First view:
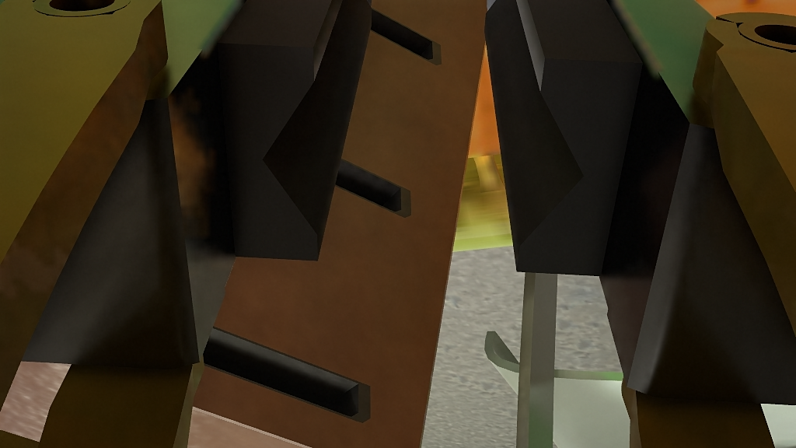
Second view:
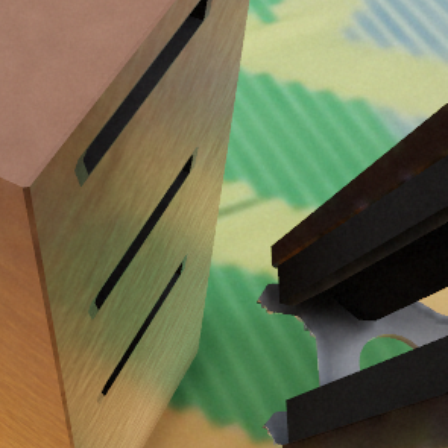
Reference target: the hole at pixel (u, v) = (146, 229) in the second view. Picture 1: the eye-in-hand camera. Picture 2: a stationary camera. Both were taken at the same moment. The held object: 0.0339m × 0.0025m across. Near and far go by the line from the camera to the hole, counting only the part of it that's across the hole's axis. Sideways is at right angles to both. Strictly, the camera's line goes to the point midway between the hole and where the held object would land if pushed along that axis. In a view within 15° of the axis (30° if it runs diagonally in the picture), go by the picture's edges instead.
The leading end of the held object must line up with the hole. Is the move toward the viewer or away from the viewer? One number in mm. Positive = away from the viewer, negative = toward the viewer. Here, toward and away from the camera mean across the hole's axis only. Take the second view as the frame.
-12.2
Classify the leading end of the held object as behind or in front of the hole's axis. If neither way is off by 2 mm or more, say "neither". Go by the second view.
Behind
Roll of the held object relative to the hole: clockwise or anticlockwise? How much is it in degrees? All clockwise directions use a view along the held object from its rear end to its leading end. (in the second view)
5° anticlockwise
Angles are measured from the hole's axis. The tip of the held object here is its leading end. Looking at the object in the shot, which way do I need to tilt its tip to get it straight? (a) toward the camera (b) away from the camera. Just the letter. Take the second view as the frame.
b
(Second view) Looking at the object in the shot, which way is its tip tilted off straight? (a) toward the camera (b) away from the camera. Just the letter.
a
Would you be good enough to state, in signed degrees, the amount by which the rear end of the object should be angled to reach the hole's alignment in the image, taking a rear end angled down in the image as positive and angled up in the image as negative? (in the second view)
+22°
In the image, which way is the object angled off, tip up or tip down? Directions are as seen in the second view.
Tip down
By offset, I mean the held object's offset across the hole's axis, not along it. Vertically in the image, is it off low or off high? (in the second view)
Low
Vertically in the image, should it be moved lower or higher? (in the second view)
Higher
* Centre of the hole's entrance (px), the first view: (313, 160)
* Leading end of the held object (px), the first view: (428, 16)
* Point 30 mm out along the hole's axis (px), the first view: (390, 62)
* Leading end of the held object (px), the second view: (260, 360)
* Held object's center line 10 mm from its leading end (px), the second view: (314, 364)
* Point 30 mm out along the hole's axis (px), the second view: (300, 302)
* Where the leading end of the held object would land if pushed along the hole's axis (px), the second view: (132, 295)
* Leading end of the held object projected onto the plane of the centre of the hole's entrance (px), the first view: (358, 105)
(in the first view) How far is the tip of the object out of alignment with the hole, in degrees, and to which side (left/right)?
29 degrees, right
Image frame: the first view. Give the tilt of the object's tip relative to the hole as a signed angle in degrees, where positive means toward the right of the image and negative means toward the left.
+29°
